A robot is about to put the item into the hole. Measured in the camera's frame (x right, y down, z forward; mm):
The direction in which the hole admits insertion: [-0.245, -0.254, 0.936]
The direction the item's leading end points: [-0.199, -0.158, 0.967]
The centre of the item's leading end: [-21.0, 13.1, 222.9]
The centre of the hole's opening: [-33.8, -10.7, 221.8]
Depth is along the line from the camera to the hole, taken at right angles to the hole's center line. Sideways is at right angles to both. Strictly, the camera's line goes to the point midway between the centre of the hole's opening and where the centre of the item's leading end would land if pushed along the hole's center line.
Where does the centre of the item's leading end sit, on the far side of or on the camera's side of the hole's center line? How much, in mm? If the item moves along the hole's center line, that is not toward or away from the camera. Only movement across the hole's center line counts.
far side, 25.8 mm
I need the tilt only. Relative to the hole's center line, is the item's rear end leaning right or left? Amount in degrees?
0°
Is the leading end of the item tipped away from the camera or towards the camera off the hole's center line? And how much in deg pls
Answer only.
away, 6°
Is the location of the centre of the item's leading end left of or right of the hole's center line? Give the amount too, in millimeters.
right, 0.8 mm
